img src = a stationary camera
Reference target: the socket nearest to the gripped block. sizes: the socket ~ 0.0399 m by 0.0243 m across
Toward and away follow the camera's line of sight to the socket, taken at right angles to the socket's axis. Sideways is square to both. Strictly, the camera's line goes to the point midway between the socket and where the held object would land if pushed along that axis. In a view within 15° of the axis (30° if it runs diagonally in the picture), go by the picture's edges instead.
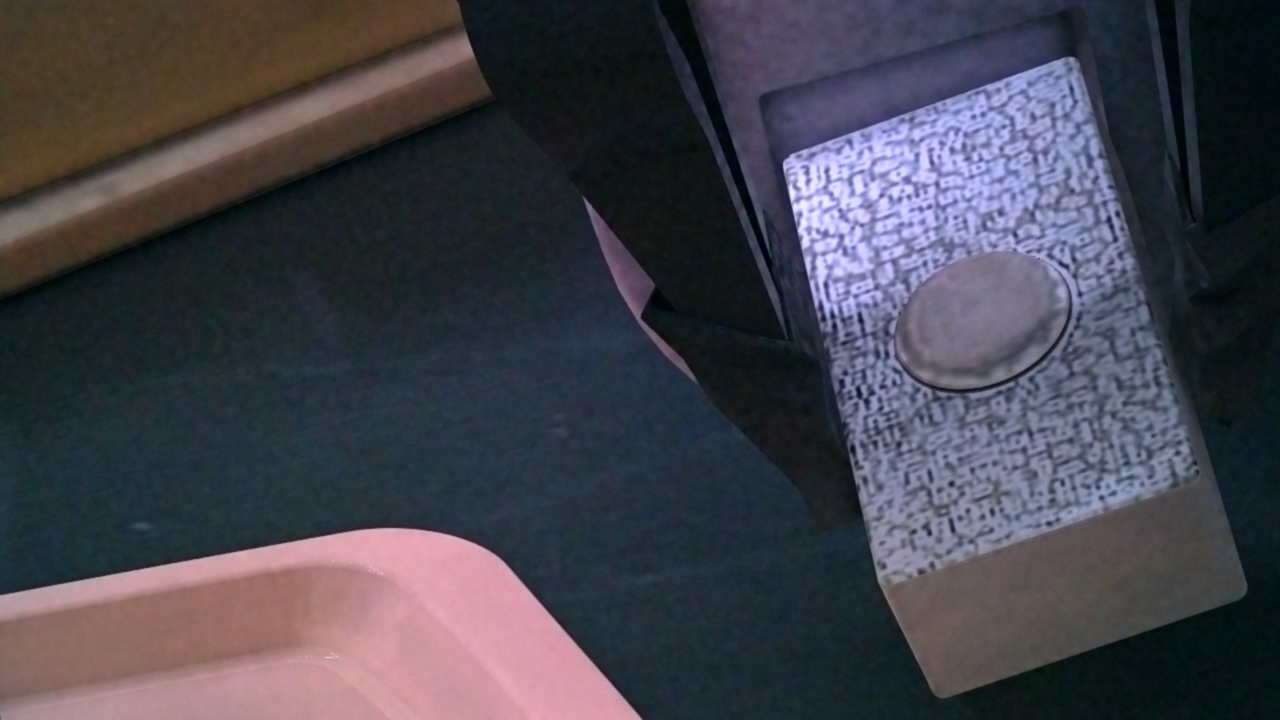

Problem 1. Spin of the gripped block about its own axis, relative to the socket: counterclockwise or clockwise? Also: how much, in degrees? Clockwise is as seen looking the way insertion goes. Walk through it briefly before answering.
Across its leading end, its midline runs from (806, 214) to (1100, 111)
Matched to the socket, that would run from (800, 196) to (1105, 129)
So it's rolled about 9° counterclockwise
=> 9° counterclockwise
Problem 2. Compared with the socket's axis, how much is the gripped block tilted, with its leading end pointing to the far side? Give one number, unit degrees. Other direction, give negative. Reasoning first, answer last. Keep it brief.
If it were straight, the gripped block would be seen about 28° from end-on
It's seen about 43° from end-on
Its back end leans 43 - 28 = 15° to the far side, so its leading end points to the near side
=> -15
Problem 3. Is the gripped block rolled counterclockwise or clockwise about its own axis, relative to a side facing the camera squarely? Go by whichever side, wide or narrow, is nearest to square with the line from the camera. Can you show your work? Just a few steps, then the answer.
Across its leading end, its midline runs from (806, 214) to (1100, 111)
Square to the camera, that would run from (802, 202) to (1104, 123)
So it's rolled about 7° counterclockwise
=> counterclockwise
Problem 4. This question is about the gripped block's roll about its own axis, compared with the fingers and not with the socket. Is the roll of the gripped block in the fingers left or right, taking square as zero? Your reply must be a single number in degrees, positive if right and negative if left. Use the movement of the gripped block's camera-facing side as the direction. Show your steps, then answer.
Across its leading end, its midline runs from (806, 214) to (1100, 111)
Square in the fingers, that would run from (801, 200) to (1104, 125)
So it's rolled about 8° left
=> -8
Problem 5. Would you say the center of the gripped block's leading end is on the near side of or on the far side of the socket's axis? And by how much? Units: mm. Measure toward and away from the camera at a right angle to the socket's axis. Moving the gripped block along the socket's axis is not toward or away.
0.5 mm to the near side
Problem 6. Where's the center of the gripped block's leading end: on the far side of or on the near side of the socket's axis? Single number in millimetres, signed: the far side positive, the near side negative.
-0.5
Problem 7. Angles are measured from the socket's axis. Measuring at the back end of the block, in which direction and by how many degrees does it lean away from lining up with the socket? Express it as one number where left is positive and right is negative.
+9°
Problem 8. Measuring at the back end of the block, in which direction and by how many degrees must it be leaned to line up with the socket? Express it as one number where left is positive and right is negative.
-9°
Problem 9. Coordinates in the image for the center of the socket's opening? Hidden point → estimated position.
(939, 139)
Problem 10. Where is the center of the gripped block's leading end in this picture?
(952, 163)
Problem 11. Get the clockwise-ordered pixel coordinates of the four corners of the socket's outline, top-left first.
(755, 94), (1083, 2), (1118, 183), (797, 273)
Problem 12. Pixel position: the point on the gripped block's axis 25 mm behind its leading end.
(990, 309)
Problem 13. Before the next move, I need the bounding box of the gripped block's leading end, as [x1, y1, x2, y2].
[778, 49, 1124, 272]
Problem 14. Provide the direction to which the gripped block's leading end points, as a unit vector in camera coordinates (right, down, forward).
[-0.12, -0.69, 0.71]
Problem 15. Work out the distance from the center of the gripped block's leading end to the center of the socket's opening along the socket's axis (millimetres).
7.7
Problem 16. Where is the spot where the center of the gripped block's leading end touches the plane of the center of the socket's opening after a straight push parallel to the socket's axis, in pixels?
(938, 135)
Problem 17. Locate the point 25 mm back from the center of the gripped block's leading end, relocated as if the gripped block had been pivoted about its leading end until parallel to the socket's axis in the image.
(1002, 256)
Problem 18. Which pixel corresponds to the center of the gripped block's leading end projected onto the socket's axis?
(953, 166)
